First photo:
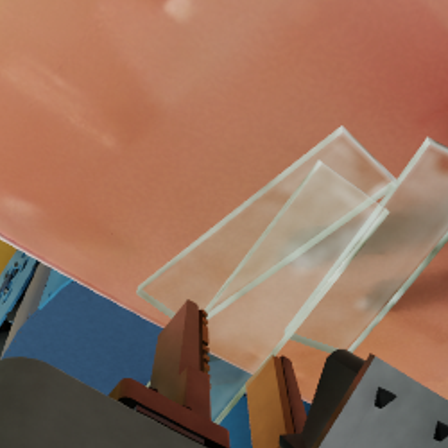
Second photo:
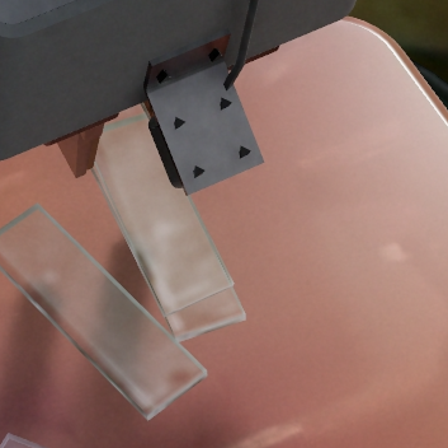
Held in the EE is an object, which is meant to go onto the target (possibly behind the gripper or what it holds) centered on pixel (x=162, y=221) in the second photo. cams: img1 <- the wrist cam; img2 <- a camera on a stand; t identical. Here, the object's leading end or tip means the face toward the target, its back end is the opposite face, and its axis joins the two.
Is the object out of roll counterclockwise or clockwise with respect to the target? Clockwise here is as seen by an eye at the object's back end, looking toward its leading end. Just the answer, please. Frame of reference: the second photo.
Counterclockwise
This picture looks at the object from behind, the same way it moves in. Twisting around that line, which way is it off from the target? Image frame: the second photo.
Counterclockwise.
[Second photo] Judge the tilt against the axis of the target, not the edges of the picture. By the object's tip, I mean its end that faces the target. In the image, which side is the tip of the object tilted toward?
Left
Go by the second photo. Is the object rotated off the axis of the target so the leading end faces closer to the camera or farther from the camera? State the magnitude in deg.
19° farther
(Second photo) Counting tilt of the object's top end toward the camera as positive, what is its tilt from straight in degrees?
19°
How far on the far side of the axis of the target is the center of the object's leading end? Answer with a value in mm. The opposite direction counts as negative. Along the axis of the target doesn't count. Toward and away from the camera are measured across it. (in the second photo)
3.3
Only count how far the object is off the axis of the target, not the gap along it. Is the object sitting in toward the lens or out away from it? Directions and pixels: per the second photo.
out
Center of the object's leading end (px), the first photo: (257, 307)
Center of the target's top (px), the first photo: (258, 243)
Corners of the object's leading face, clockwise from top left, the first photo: (319, 159), (385, 208), (203, 433), (136, 398)
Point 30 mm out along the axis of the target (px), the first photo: (254, 311)
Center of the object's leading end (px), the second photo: (137, 180)
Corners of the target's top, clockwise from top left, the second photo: (81, 132), (150, 110), (246, 314), (174, 338)
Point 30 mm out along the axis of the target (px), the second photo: (158, 169)
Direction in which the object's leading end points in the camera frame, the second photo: [-0.18, 0.31, 0.93]
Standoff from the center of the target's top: 20.2 mm
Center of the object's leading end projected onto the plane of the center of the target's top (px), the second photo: (140, 214)
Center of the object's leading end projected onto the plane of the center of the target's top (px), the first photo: (259, 263)
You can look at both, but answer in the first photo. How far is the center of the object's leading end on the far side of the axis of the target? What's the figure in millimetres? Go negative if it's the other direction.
7.9
